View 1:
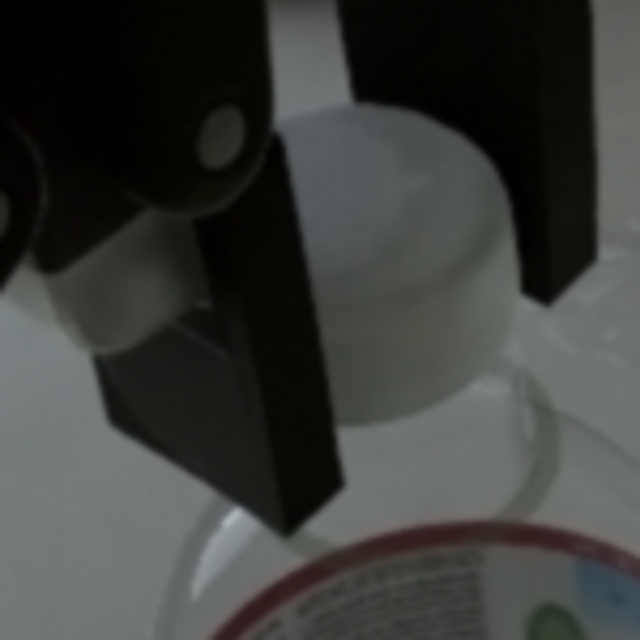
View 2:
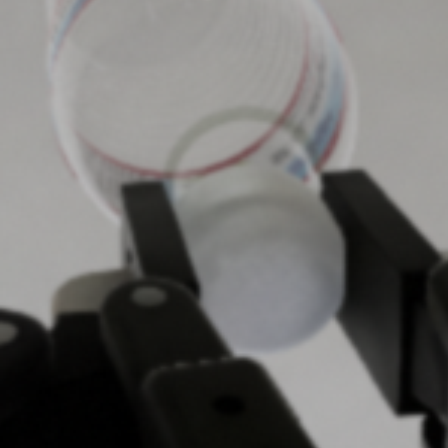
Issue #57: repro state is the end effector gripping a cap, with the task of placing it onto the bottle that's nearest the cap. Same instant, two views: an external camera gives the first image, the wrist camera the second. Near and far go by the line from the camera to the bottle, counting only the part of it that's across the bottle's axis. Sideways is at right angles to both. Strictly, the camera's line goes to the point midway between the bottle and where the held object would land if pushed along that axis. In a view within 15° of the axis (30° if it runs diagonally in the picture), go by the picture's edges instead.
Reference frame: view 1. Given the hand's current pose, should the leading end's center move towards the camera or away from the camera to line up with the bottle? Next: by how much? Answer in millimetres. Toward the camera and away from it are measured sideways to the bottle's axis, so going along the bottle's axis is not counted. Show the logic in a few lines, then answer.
View 1: leading end at (353, 307), bottle at (385, 365)
View 2: leading end at (245, 246), bottle at (256, 210)
Let g be the gap along the axis, d the offset away from view 1's camera, and s the offset to the right in view 1
s ≈ -1.7 mm
In view 1 it looks 5.3 mm out along the axis: 0.72 g + 0.7 d = 5.3
In view 2 it looks -4.2 mm across the axis (right is positive): -0.9 d - 0.43 s = -4.2
Solving: g = 2.0 mm, d = 5.5 mm
Final answer: Towards, 5.5 mm
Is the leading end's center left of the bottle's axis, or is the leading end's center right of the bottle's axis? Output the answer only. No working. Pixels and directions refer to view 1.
Left
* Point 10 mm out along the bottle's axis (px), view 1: (368, 277)
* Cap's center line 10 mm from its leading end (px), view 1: (339, 219)
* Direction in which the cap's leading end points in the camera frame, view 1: [0.04, 0.66, 0.75]
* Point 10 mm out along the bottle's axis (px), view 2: (270, 238)
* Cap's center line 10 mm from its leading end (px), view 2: (259, 274)
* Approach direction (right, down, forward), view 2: [-0.02, -0.30, 0.95]
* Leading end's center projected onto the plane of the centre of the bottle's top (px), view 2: (242, 240)
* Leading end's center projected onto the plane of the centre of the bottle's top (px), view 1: (356, 325)
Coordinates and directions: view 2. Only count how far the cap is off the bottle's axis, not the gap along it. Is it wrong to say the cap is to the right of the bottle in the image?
Yes
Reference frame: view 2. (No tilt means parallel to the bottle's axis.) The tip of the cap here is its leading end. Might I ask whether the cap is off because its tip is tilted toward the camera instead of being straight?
No
